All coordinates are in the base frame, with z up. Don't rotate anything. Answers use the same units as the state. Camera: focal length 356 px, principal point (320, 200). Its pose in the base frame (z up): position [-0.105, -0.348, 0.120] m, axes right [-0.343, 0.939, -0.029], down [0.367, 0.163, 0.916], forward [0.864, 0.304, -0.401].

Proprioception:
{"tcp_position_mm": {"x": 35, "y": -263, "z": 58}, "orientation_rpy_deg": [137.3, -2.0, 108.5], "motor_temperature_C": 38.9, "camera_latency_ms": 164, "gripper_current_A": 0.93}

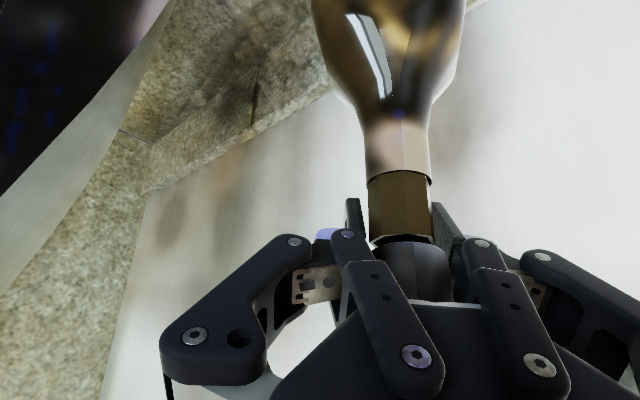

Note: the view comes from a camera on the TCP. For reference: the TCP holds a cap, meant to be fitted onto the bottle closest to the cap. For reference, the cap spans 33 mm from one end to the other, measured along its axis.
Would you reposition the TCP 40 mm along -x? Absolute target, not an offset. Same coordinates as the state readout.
{"x": -5, "y": -263, "z": 58}
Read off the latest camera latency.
164 ms
